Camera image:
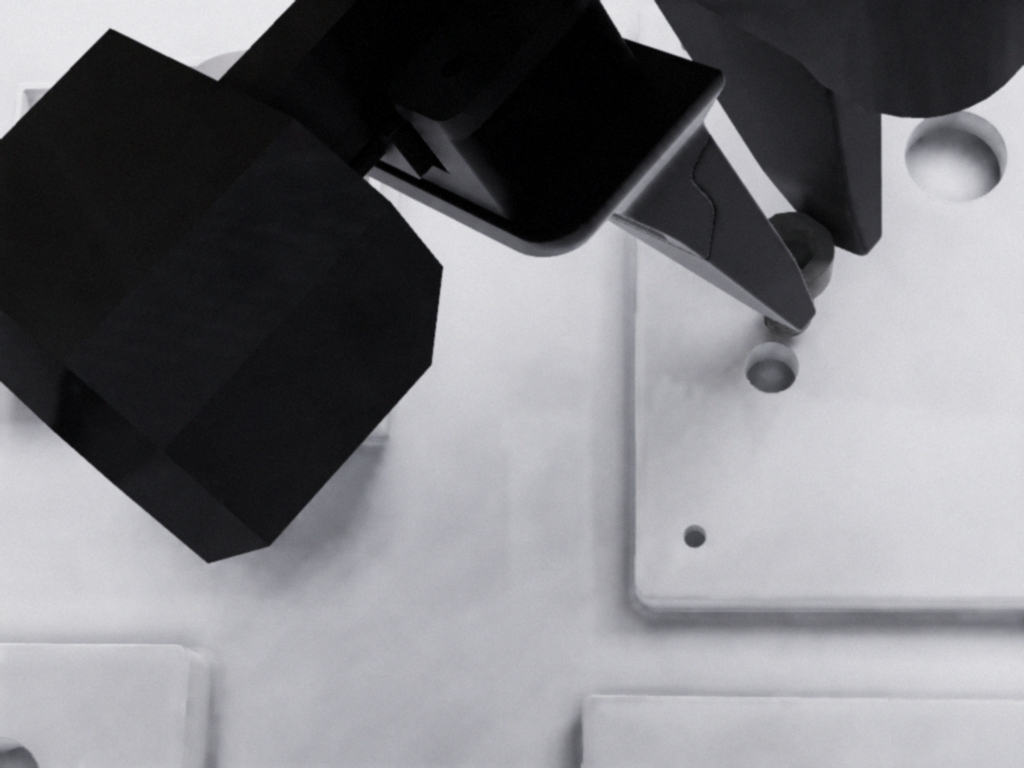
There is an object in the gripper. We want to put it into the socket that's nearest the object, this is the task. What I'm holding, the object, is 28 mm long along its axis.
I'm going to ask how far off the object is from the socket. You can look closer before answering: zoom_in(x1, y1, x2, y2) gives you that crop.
zoom_in(670, 180, 930, 440)
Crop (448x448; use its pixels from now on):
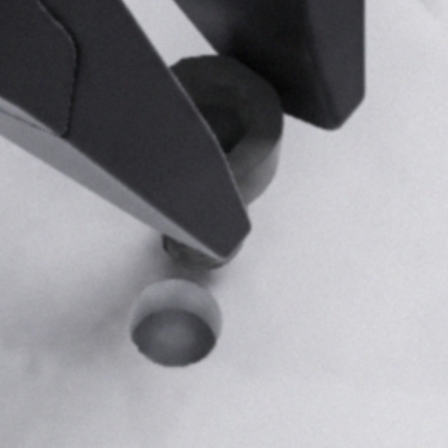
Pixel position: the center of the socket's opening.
(175, 322)
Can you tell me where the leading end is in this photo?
(202, 233)
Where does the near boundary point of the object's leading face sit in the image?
(199, 272)
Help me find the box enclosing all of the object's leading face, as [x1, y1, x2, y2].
[160, 195, 245, 272]
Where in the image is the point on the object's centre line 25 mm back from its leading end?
(210, 132)
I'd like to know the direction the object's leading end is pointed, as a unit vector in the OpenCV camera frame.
[0.13, 0.33, 0.94]
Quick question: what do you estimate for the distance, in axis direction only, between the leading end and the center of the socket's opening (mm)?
2.3 mm
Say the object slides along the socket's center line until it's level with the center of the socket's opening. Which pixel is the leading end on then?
(202, 241)
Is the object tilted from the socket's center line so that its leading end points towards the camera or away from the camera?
Towards
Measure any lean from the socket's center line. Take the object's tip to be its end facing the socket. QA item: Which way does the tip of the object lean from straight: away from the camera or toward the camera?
The tip leans 1.8° toward the camera.
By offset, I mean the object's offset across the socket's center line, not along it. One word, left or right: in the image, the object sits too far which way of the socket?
right
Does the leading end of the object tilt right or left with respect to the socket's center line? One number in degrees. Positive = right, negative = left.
0.7
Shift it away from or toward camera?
Toward
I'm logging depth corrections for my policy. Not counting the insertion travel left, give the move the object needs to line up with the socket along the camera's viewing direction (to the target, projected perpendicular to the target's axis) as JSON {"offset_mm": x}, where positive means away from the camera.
{"offset_mm": -8.6}
